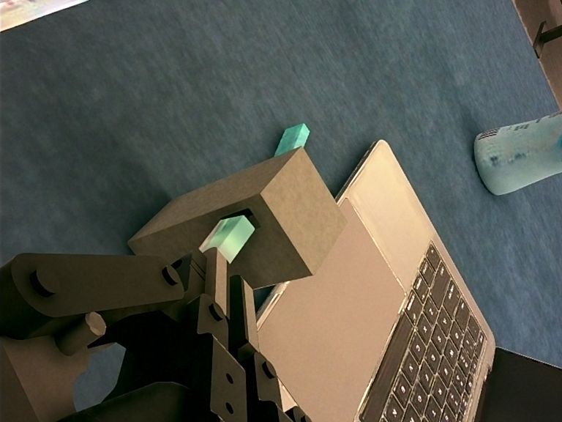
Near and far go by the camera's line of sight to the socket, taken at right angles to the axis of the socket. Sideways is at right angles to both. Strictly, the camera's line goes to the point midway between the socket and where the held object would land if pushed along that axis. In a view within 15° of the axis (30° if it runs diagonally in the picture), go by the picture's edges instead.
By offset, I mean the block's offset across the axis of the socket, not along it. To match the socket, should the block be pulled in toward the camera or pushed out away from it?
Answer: Pushed out
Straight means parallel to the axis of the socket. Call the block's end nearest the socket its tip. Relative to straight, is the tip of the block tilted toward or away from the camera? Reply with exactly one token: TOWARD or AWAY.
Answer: TOWARD
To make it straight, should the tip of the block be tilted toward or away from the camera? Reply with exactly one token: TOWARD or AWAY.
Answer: AWAY
